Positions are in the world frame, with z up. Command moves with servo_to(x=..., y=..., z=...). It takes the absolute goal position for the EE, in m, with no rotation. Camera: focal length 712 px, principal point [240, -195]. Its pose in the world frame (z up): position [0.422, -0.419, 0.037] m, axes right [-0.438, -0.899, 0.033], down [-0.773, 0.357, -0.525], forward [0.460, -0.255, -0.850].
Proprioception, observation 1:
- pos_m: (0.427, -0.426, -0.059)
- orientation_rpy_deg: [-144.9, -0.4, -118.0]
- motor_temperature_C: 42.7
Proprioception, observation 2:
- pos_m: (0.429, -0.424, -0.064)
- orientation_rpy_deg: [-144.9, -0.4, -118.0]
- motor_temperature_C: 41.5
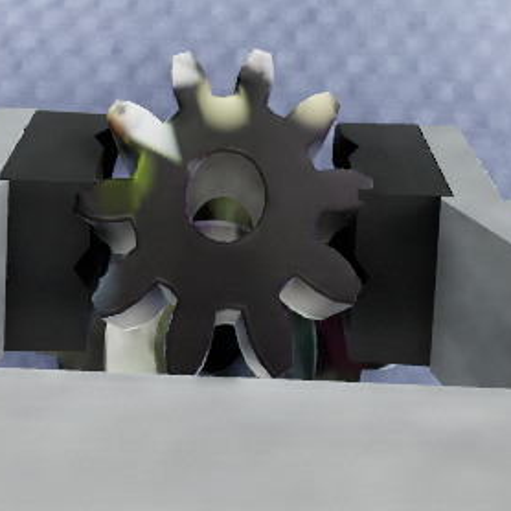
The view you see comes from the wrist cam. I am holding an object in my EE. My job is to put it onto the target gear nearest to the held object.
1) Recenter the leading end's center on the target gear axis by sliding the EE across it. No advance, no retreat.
servo_to(x=0.419, y=-0.418, z=-0.064)

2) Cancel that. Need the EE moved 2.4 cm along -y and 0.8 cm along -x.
servo_to(x=0.421, y=-0.448, z=-0.064)

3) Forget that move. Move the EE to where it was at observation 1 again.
servo_to(x=0.427, y=-0.426, z=-0.059)

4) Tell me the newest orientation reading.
[-144.9, -0.4, -118.0]
